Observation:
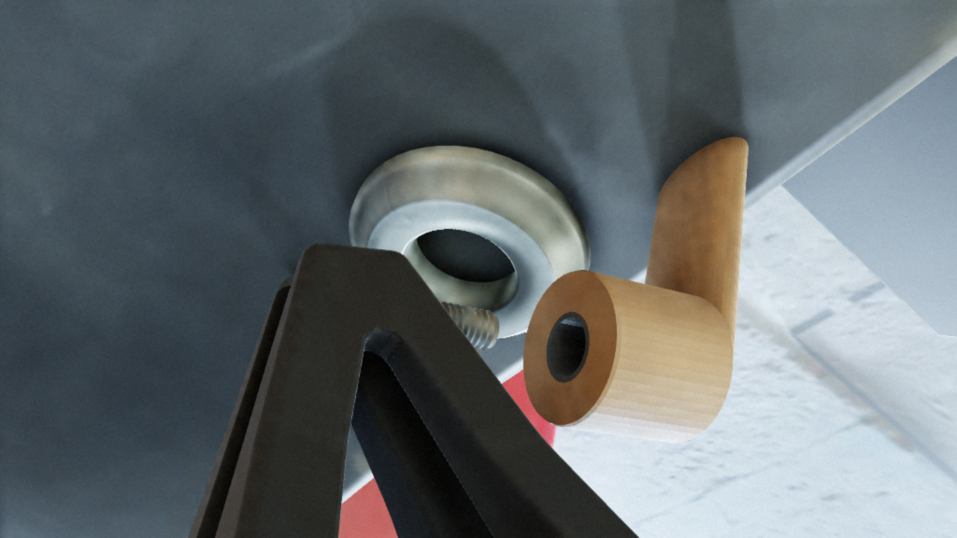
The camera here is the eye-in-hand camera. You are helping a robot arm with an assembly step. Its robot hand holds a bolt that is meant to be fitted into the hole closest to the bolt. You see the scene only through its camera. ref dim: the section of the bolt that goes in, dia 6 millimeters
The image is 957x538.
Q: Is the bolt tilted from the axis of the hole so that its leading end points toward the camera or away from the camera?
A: toward
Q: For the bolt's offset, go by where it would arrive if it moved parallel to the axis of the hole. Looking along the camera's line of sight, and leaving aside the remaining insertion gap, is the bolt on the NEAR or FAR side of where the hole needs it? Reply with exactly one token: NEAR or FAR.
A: FAR
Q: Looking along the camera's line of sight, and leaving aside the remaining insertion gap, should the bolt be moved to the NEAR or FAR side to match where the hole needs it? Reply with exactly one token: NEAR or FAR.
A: NEAR
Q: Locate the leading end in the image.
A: [491, 331]
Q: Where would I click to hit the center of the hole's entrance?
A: [567, 347]
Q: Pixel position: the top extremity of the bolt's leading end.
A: [495, 311]
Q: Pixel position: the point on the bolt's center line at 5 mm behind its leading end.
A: [461, 325]
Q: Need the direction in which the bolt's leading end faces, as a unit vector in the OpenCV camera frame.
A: [0.88, 0.19, 0.43]
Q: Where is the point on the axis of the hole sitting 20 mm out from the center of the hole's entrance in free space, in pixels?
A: [447, 324]
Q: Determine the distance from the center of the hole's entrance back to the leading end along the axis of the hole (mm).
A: 8
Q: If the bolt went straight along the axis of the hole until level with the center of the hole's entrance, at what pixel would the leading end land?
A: [538, 340]
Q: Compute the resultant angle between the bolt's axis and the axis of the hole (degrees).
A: 5
